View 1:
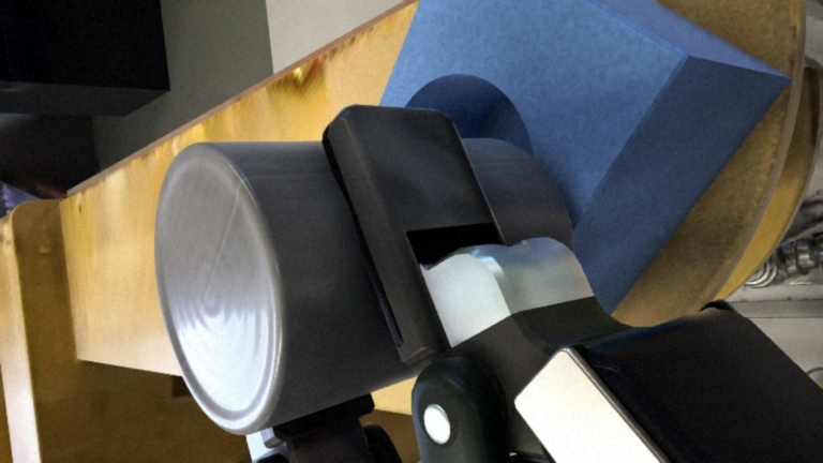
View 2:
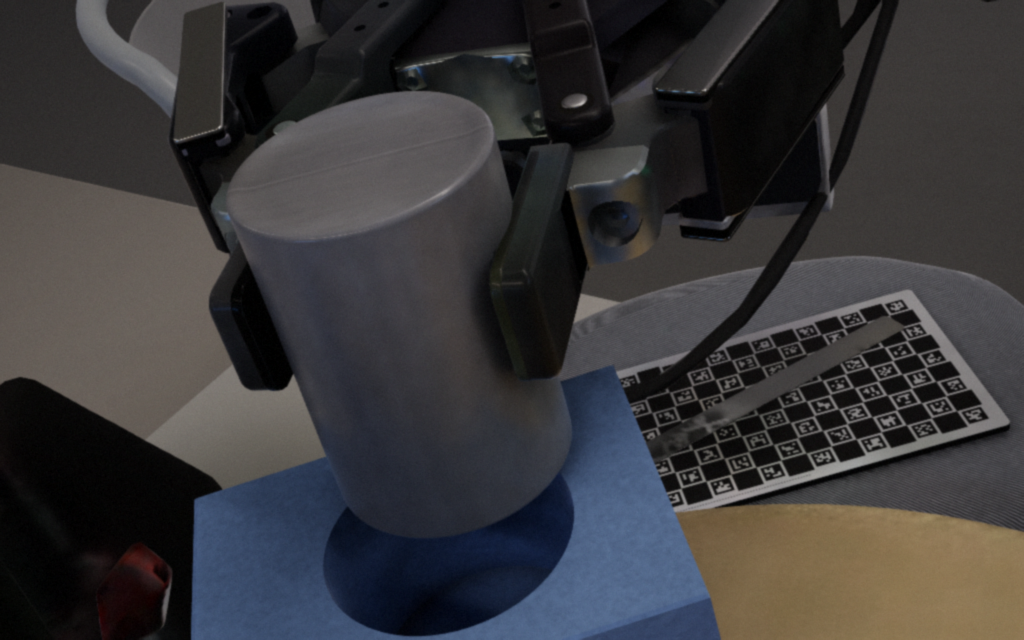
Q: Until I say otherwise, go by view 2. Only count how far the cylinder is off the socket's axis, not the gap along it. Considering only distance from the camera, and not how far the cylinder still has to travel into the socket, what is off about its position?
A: It is too far from the camera
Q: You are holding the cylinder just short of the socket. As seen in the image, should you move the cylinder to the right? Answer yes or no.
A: No
